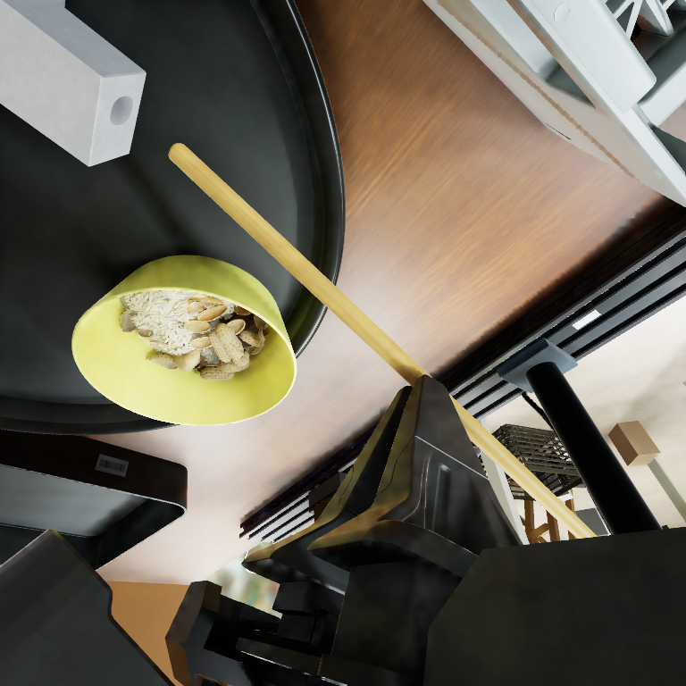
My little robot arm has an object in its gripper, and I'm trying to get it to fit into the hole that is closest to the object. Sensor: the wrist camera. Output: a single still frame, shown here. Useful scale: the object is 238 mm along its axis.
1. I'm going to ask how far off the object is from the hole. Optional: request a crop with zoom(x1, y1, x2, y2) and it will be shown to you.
zoom(90, 40, 260, 210)
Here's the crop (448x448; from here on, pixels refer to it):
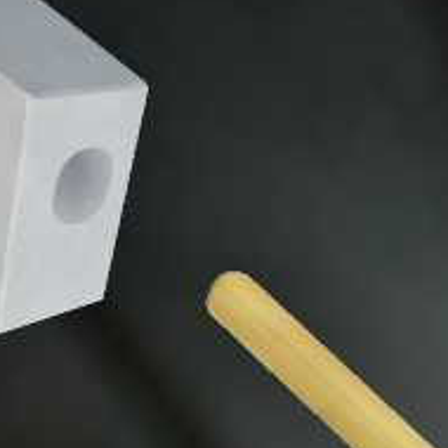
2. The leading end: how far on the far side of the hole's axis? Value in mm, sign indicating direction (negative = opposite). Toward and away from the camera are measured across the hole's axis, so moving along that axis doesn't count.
+1.8
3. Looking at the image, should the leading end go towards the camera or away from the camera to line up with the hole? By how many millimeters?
1.8 mm towards
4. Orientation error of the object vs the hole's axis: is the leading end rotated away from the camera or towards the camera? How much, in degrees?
8° away
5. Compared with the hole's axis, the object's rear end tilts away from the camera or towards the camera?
towards
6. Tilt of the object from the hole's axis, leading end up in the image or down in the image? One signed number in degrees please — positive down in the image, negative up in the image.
-6
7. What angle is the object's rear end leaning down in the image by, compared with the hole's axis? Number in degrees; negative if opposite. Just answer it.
+6
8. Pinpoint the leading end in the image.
(222, 288)
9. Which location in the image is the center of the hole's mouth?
(83, 186)
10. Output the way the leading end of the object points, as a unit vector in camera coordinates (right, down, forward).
[-0.73, -0.68, -0.06]
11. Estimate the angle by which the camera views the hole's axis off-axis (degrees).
61
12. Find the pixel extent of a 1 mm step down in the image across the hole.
7.8
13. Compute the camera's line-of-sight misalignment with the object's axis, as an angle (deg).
60
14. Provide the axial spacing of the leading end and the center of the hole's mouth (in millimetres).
19.7
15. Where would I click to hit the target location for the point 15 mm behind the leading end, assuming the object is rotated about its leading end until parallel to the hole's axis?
(318, 361)
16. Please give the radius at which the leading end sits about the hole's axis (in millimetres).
1.9
